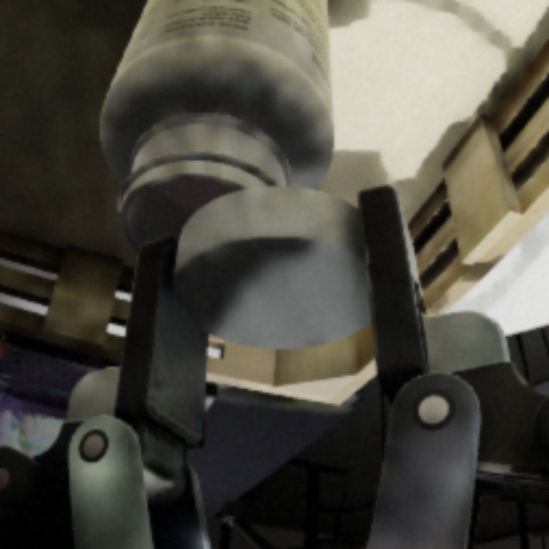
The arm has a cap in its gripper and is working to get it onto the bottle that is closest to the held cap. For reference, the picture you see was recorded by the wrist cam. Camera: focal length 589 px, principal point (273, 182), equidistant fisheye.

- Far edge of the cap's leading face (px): (269, 307)
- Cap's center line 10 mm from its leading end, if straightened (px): (278, 297)
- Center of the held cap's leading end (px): (280, 255)
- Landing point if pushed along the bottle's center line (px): (281, 231)
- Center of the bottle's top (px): (200, 232)

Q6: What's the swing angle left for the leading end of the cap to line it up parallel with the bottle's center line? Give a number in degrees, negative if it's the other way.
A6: -1

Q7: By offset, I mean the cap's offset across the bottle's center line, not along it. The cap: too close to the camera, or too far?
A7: Too close

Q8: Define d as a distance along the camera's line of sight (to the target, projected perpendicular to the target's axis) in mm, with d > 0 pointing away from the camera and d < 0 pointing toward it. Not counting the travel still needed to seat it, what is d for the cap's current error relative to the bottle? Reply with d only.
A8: -3.4
